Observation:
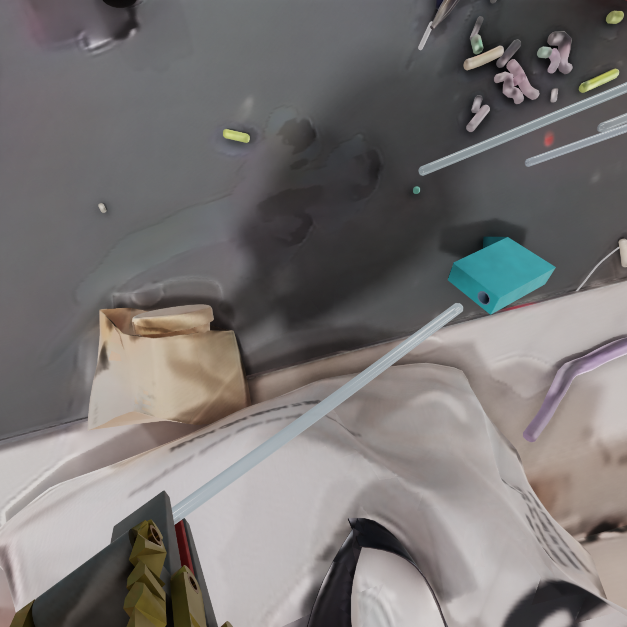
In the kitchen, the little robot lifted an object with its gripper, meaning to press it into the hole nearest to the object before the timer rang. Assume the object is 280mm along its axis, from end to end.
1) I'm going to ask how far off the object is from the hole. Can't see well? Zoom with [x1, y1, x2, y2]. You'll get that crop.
[400, 230, 510, 340]
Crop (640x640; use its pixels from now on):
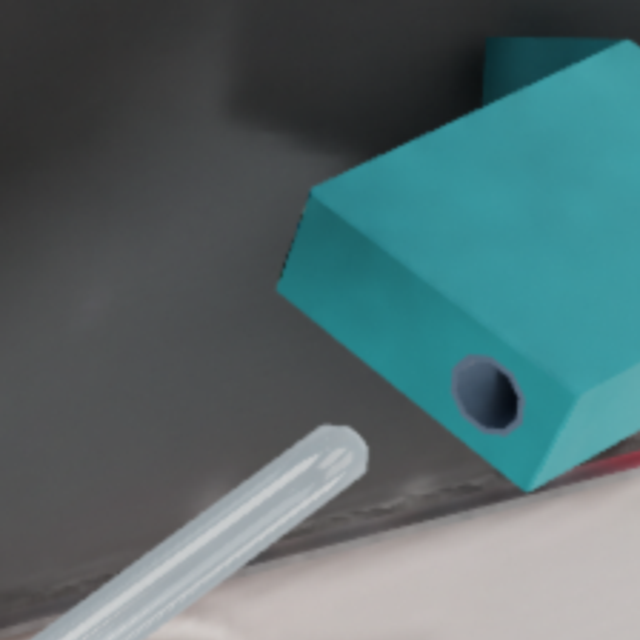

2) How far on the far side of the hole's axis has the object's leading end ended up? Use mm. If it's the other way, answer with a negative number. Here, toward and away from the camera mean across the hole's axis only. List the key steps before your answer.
Leading end at [353, 442], hole at [487, 395]
Gap along the axis ≈ 16.9 mm
Pushed straight in, it lands at [465, 382]
Its miss has a component of 11.7 px to the far side
Scale that way ≈ 6.72 px/mm
Offset = 11.7 / 6.72 = 1.7 mm
So: 1.7

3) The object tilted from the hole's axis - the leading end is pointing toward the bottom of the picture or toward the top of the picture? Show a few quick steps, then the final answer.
Leading end at [353, 442]
30 mm back along its center line: [160, 586]
If it were straight, that would be at [140, 554]
The difference has a component of 37.3 px toward the bottom of the picture
At about 9.94 px/mm, that's 37.3 / 9.94 = 3.8 mm
Its rear end leans asin(3.8 / 30) = 7° that way, so its leading end points toward the top of the picture
So: up
